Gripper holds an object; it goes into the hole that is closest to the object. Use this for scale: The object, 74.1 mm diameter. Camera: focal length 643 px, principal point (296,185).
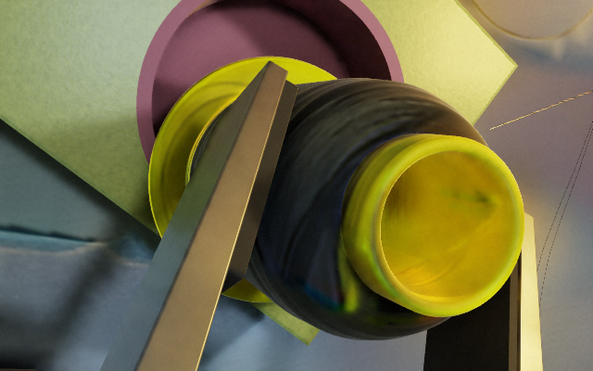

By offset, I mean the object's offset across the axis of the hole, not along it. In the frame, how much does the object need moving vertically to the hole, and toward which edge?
21.5 mm, toward the top edge
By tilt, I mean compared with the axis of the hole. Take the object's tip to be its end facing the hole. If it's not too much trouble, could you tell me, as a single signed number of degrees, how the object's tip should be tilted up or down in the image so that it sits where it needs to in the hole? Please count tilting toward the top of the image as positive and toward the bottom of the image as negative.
+2°
